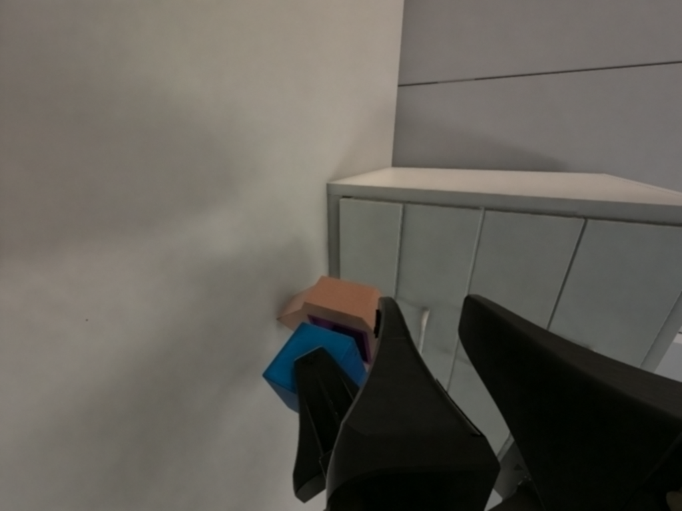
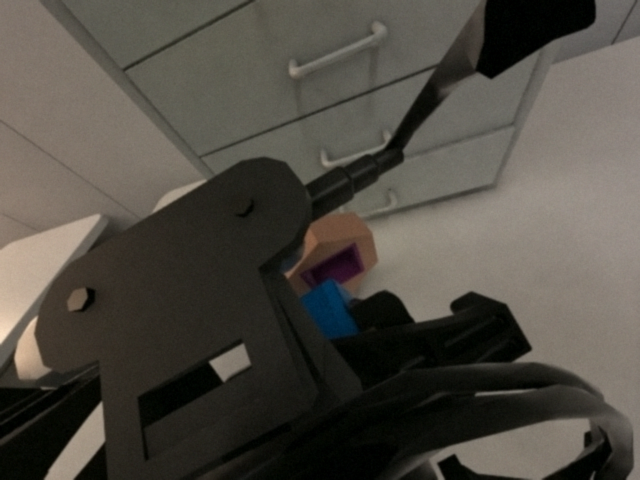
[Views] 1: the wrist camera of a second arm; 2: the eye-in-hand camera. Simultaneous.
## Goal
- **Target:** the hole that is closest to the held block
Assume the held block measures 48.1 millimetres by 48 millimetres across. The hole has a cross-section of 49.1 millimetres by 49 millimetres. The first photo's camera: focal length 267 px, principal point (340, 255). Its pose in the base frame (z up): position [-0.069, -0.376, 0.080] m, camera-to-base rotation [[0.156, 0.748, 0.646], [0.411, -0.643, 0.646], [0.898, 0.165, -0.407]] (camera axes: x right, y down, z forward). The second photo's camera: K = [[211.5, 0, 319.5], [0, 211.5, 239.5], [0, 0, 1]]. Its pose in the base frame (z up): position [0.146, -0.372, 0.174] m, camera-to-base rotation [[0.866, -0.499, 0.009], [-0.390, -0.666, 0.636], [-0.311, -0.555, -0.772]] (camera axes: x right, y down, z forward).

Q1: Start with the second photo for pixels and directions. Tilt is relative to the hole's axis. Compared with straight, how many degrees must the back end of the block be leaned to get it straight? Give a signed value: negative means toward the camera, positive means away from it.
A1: -5°

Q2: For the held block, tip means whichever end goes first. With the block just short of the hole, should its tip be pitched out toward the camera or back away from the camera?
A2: Back away from the camera

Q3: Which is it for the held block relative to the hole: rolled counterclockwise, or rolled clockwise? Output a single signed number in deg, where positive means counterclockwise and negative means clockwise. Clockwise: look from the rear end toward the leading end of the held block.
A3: 8

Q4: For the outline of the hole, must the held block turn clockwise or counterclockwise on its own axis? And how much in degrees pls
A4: clockwise, 8°

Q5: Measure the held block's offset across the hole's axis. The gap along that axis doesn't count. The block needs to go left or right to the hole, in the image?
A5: Right
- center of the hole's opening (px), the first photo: (340, 340)
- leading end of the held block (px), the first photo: (335, 347)
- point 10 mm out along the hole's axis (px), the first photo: (335, 350)
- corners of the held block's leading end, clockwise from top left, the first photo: (301, 320), (354, 337), (368, 374), (320, 355)
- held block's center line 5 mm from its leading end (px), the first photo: (332, 352)
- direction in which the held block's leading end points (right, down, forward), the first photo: [0.49, -0.61, 0.62]
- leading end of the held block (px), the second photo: (318, 299)
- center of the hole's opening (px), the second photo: (335, 272)
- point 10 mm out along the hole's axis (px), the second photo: (340, 280)
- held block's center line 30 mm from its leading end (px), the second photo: (332, 332)
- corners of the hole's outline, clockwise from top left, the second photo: (304, 274), (352, 246), (361, 271), (321, 294)
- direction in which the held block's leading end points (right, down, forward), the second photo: [-0.40, -0.72, 0.57]
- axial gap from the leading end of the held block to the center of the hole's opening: 19.3 mm
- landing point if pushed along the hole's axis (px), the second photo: (310, 281)
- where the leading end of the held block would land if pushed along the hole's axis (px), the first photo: (345, 327)

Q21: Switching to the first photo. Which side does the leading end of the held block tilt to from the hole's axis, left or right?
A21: right

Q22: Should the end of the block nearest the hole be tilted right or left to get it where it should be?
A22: left

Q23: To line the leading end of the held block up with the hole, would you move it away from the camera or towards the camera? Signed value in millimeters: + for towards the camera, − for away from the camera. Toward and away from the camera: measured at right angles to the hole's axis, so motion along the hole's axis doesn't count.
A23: -26.2

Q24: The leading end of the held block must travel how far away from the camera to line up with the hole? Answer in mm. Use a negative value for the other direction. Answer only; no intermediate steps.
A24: 26.2
